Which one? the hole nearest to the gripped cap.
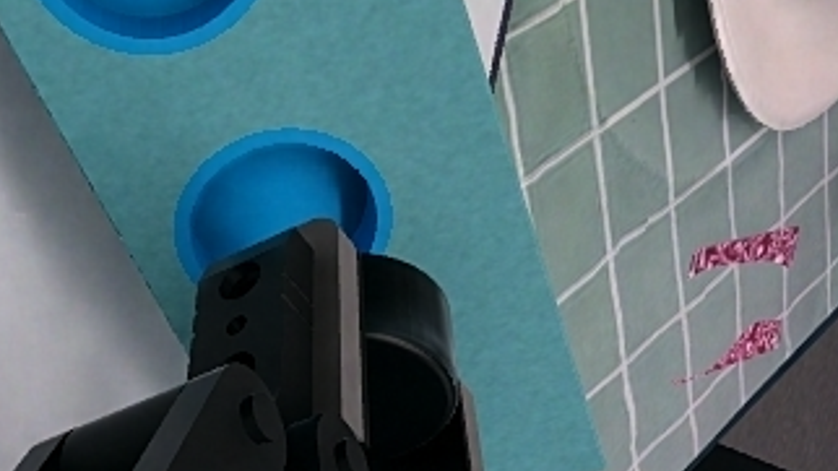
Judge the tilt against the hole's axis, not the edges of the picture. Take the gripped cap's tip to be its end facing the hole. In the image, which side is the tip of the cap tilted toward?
Right

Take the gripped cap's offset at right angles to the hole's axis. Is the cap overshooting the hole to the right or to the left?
right

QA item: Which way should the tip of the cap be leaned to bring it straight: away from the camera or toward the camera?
The tip should be leaned 10° away from the camera.
